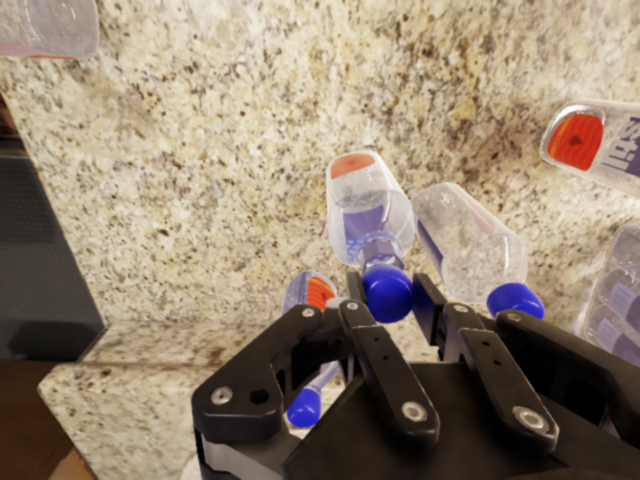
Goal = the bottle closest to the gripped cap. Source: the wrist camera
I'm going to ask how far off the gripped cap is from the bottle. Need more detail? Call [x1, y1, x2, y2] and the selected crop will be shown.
[330, 230, 430, 330]
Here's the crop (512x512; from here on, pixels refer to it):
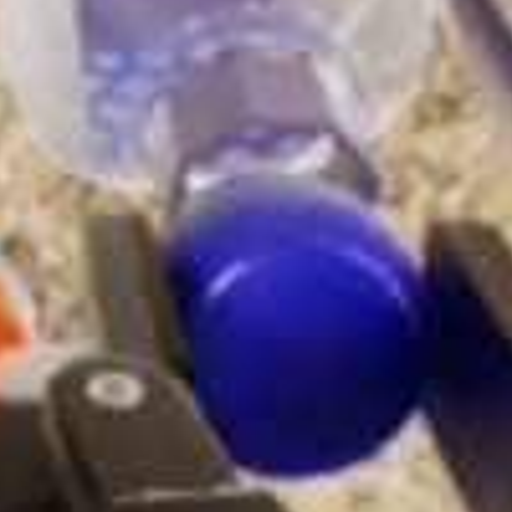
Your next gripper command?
Tilt the gripped cap's rear end 5 degrees left and 20 degrees away from the camera, pivoting on its leading end. Move the gripped cap 3.6 mm right and 4.5 mm towards the camera. Then push it straight on.
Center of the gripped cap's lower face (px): (265, 296)
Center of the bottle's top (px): (272, 207)
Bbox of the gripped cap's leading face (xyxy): [132, 167, 399, 421]
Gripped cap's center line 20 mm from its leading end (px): (299, 359)
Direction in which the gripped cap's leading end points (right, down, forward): [0.03, -0.17, 0.99]
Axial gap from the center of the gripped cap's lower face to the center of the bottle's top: 10.2 mm
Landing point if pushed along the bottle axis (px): (251, 243)
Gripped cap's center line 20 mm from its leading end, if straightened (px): (298, 417)
